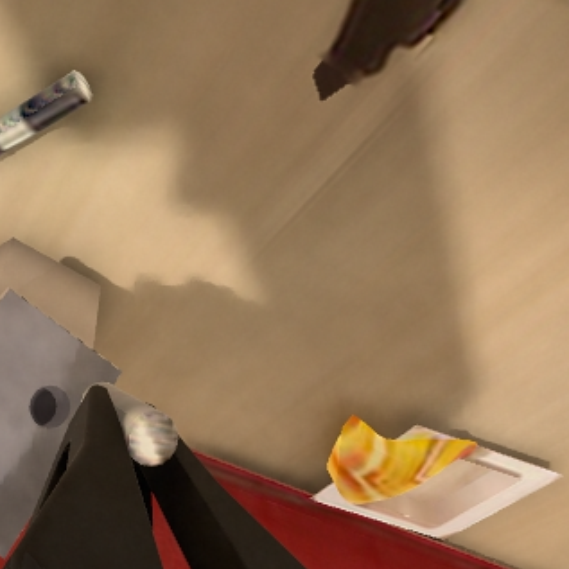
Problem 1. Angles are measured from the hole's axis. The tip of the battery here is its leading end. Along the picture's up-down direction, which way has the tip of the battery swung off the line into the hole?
Upward
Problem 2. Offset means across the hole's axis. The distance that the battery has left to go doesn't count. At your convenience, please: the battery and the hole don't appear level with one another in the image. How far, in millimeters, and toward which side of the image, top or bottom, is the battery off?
Toward the top, 1.5 mm
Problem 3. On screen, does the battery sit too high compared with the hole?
Yes
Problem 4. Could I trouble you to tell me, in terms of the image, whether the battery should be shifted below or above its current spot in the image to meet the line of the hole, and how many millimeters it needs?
Below, 1.5 mm
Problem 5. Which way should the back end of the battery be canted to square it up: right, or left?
It should be canted right.
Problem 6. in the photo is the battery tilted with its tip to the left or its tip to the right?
right
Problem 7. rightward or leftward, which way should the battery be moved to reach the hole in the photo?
leftward
